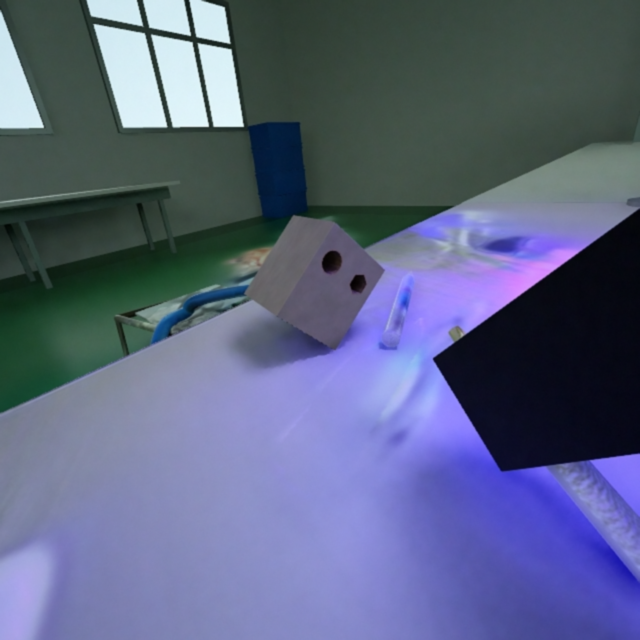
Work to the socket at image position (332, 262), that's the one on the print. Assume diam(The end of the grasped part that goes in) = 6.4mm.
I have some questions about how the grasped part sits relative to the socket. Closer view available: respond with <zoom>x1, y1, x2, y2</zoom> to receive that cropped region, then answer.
<zoom>280, 190, 510, 420</zoom>
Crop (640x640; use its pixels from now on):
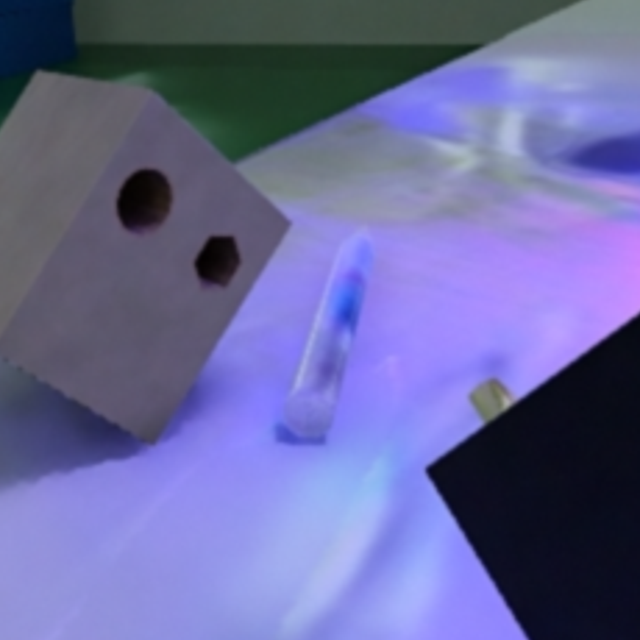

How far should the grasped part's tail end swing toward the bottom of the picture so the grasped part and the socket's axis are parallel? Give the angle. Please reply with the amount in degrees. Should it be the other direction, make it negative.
-29

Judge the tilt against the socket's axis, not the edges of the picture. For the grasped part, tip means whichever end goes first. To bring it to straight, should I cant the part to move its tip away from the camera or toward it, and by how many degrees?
Tip away from the camera, 16°

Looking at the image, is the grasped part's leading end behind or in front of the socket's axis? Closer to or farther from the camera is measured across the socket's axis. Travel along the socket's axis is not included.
In front

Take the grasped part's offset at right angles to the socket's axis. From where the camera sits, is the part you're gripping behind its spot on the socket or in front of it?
In front

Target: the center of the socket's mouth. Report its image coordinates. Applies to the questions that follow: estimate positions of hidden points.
[144, 201]

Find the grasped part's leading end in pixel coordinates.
[478, 384]

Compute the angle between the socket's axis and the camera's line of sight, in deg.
36 degrees

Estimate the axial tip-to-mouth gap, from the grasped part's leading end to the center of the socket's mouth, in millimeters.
64.5 mm

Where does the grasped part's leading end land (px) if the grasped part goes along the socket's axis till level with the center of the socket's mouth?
[119, 241]
